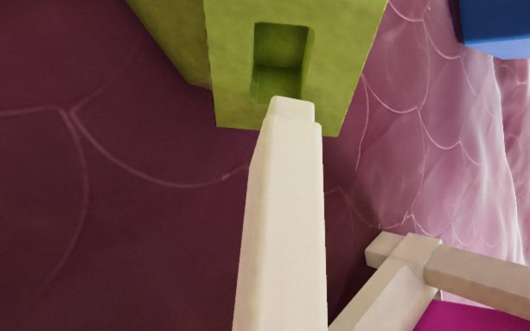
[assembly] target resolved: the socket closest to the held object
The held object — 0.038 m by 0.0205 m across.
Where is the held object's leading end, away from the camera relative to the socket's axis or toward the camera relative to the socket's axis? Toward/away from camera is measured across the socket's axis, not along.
away
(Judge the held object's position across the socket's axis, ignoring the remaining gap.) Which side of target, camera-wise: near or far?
Far.
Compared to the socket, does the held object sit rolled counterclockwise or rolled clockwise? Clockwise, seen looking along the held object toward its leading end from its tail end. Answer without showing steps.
clockwise
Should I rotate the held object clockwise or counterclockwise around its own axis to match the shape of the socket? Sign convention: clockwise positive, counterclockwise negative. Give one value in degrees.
-8
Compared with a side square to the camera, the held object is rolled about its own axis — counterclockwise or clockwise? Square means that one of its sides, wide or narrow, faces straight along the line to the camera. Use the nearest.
clockwise
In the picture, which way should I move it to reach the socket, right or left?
left
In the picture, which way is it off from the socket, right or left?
right
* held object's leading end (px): (283, 127)
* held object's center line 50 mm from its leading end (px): (277, 247)
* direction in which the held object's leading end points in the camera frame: [0.06, -0.83, 0.56]
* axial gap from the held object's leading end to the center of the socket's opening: 12 mm
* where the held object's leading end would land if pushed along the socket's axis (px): (284, 104)
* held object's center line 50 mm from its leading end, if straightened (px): (276, 248)
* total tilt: 1°
